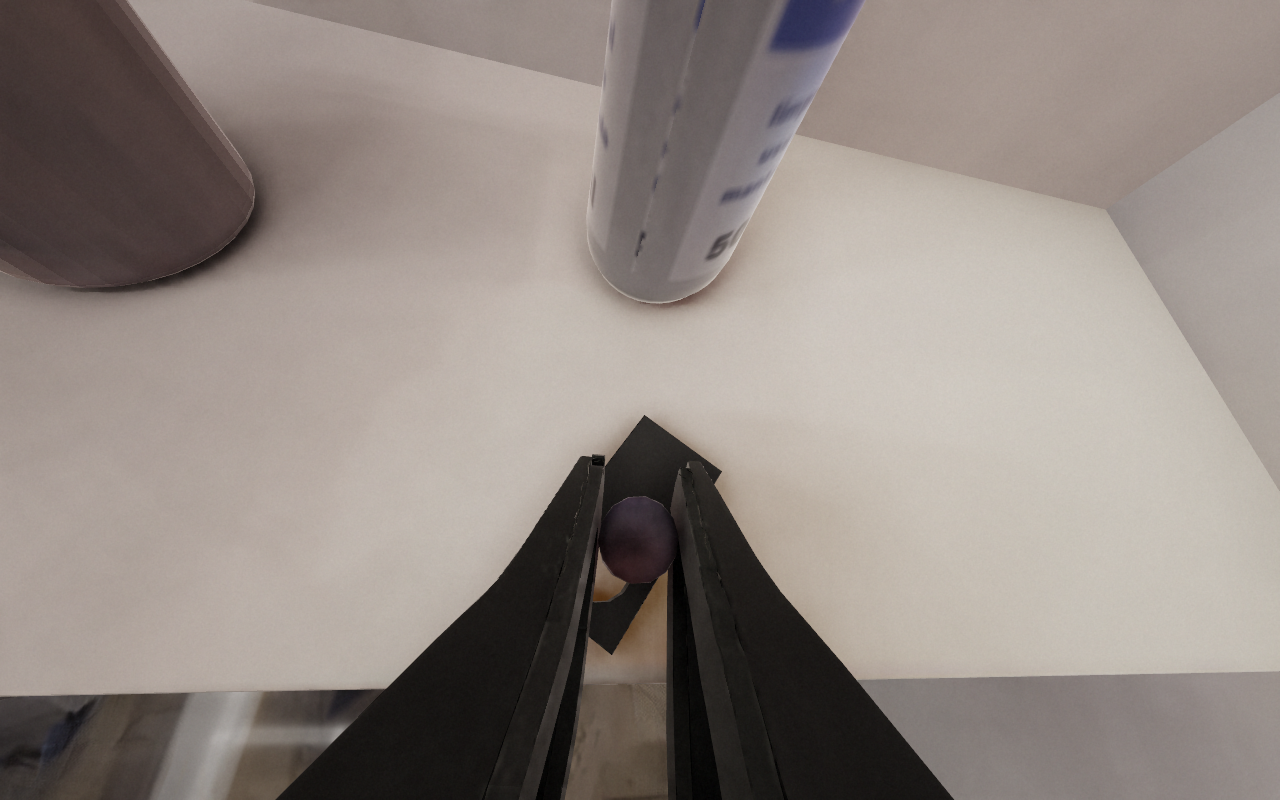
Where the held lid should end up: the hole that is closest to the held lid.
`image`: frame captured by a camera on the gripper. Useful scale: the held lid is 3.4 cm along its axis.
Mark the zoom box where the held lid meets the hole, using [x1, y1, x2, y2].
[530, 460, 710, 640]
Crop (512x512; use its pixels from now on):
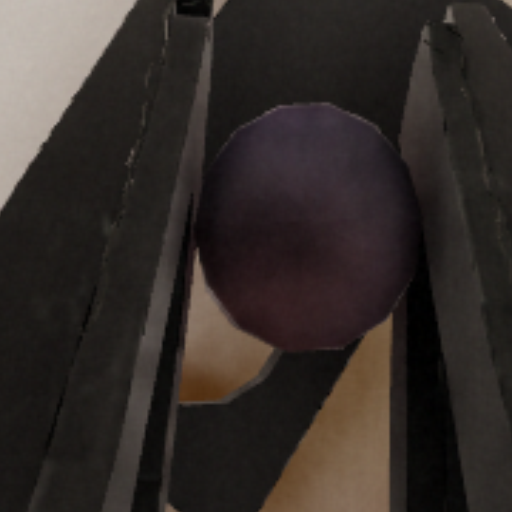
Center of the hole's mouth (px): [204, 295]
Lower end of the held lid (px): [288, 243]
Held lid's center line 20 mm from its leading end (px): [299, 232]
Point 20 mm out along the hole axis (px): [234, 284]
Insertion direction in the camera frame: [-0.20, 0.40, 0.89]
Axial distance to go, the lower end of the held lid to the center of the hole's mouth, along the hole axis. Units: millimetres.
Hard to tell from nearly end-on: probably 0 to 13 mm. A side view would settle it.
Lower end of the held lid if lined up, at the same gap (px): [214, 291]
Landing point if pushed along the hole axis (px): [274, 249]
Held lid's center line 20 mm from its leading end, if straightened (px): [337, 221]
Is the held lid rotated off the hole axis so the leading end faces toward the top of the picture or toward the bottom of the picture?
Up
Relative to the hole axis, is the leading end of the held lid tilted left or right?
Right
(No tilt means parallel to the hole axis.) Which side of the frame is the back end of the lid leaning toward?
Left
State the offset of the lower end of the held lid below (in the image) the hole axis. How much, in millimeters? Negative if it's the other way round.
-4.0
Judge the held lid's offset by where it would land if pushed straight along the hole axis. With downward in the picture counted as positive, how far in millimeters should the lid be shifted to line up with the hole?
+4.0 mm
